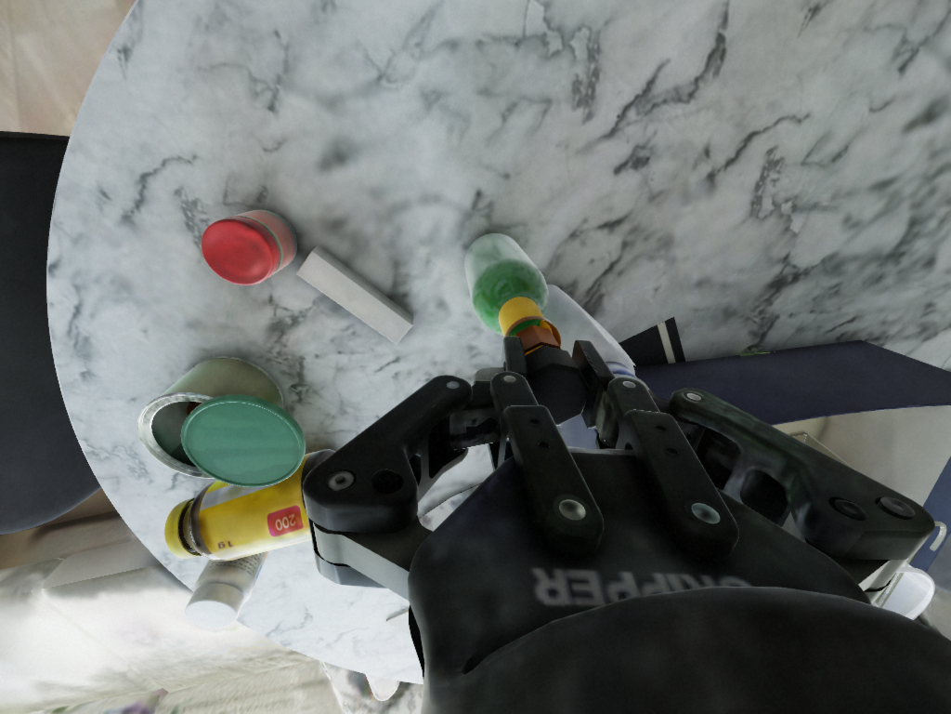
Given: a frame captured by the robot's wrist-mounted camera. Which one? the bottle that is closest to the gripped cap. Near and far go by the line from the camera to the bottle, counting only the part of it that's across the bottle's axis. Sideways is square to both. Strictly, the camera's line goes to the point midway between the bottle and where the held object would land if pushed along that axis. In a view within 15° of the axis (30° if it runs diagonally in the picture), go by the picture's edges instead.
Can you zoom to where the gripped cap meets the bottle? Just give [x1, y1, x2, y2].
[490, 320, 590, 420]
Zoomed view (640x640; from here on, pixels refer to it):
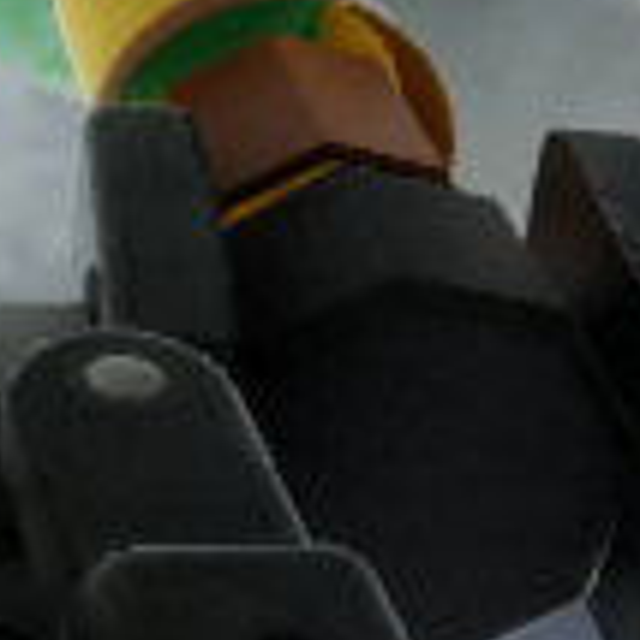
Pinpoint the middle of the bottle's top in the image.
(331, 287)
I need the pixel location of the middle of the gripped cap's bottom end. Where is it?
(355, 342)
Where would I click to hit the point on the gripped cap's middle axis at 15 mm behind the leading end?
(398, 443)
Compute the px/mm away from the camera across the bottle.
12.6
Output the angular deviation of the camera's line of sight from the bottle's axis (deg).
32.4
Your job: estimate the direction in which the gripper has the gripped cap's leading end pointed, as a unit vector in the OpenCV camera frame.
[-0.01, -0.37, 0.93]
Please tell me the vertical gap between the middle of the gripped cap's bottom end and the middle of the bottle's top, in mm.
2.4
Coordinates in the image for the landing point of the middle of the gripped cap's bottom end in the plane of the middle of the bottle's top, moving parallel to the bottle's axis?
(346, 325)
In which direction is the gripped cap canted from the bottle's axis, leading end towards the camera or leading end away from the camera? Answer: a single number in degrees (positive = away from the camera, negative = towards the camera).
+7.4
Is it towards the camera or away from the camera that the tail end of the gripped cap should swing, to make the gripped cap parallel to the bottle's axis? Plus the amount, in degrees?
7.4 degrees away
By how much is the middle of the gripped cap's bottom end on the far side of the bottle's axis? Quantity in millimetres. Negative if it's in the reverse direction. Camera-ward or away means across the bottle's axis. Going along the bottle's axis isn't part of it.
+3.3
